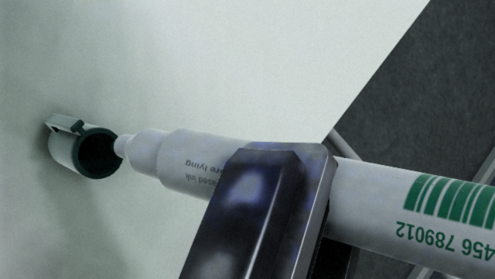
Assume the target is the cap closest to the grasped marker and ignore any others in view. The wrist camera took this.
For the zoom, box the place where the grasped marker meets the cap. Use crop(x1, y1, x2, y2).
crop(30, 50, 180, 200)
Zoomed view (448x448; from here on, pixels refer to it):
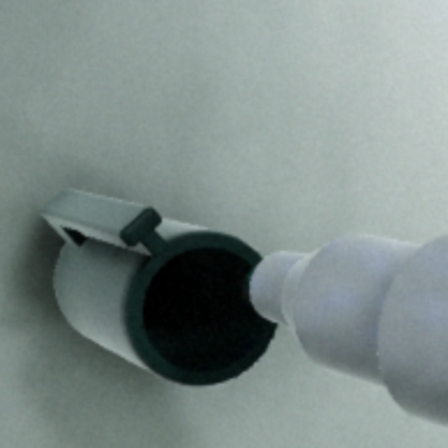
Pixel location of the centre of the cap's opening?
(206, 309)
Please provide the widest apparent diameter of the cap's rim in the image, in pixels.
129
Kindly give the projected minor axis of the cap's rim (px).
121
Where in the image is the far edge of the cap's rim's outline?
(263, 327)
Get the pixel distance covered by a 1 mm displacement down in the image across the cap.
9.1
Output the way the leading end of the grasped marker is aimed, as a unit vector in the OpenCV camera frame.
[-0.76, -0.14, 0.63]
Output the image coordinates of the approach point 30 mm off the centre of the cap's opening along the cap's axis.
(306, 345)
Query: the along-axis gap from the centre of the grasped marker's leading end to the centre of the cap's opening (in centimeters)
1.3
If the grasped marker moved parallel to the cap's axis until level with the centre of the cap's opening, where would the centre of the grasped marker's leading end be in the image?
(213, 268)
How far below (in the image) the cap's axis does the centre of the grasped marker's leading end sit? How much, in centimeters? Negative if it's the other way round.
-0.5
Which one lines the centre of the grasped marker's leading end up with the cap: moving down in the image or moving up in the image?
Down
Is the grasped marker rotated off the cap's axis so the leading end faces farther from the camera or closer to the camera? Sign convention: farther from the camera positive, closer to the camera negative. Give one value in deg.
-16.3
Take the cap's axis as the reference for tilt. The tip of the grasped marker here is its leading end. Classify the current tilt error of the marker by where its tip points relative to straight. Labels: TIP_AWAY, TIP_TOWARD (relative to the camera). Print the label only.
TIP_TOWARD
